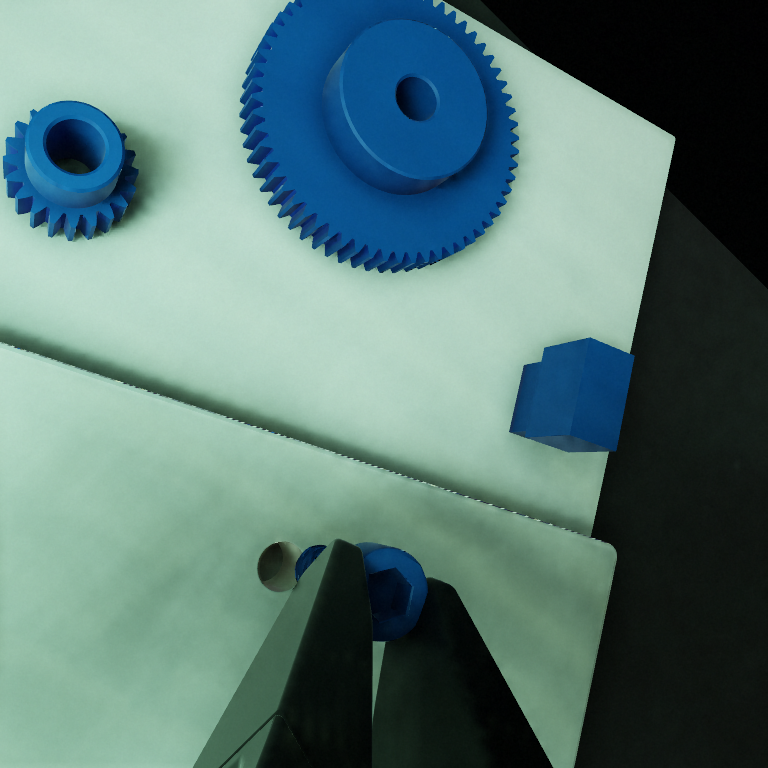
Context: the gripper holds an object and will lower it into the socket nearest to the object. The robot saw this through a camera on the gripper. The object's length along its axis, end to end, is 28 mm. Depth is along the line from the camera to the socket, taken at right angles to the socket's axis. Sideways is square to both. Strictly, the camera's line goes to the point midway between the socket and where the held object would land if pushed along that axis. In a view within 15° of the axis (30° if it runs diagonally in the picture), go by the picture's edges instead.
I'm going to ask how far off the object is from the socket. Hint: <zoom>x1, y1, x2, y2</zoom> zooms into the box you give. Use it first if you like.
<zoom>210, 430, 420, 640</zoom>
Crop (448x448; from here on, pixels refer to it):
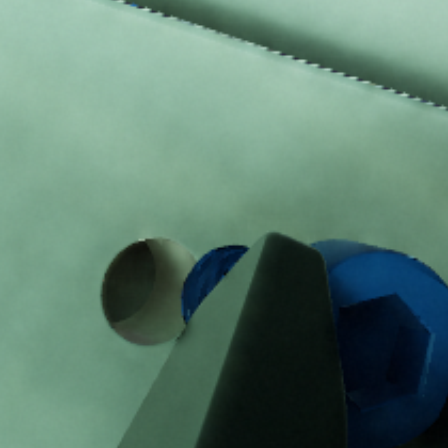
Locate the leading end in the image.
[227, 296]
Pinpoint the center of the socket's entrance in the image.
[153, 291]
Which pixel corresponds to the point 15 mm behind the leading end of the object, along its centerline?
[300, 322]
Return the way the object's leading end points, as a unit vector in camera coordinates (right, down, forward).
[-0.42, 0.08, 0.91]
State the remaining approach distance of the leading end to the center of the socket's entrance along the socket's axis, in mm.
16 mm
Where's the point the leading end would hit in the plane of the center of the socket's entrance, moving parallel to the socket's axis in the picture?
[166, 275]
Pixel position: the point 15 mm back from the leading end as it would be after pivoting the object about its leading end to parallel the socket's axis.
[298, 321]
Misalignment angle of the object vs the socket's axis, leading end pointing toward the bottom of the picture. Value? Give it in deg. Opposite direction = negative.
-0.2
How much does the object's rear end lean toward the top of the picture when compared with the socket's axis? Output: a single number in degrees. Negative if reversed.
-0.2
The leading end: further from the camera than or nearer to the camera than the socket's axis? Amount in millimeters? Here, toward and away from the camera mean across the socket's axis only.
1 mm further
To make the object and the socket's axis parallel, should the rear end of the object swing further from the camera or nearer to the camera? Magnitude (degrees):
0.5 deg nearer
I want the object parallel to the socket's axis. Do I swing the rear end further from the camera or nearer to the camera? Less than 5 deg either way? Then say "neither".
neither
